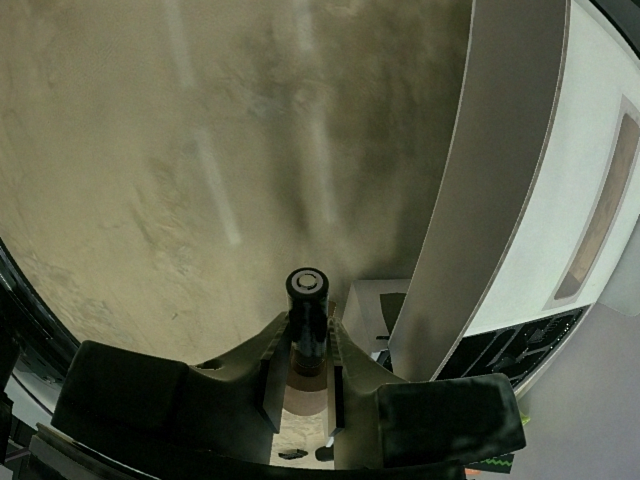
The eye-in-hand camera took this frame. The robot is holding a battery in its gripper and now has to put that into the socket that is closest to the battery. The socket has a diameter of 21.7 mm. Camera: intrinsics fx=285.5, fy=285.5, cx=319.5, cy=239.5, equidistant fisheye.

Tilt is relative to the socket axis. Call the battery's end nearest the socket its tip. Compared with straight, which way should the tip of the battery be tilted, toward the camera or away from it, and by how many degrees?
Toward the camera, 6°
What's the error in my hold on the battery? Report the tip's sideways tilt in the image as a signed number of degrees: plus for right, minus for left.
5°
